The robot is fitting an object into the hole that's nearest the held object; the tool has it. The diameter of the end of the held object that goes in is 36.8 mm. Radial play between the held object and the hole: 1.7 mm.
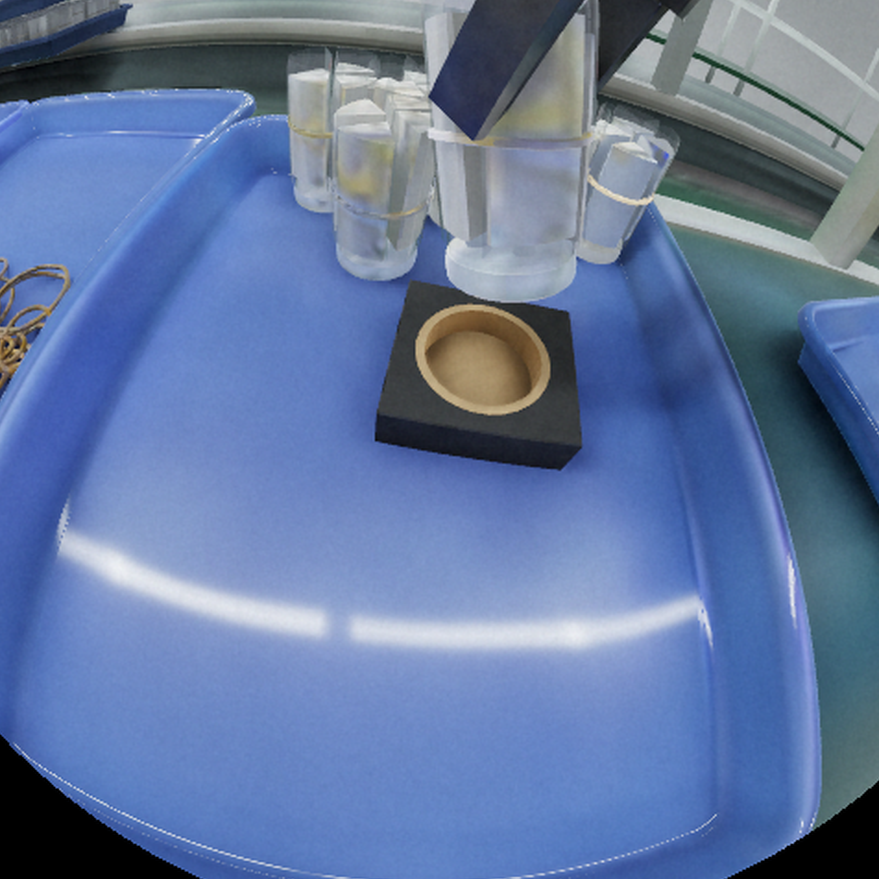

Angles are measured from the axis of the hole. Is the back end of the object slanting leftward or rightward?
It slants leftward.
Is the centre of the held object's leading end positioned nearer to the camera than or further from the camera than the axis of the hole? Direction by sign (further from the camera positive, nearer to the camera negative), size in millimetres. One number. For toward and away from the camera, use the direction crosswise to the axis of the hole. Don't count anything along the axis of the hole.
+4
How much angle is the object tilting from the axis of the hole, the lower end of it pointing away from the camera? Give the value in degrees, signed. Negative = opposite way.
-11
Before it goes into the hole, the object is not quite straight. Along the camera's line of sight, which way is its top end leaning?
Away from the camera
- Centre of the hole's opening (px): (484,354)
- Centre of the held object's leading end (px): (510,273)
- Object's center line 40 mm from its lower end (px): (510,131)
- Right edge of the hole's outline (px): (541,374)
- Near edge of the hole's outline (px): (467,401)
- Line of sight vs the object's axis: 64°
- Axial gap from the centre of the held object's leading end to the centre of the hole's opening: 33 mm
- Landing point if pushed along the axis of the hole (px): (484,346)
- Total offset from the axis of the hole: 4 mm
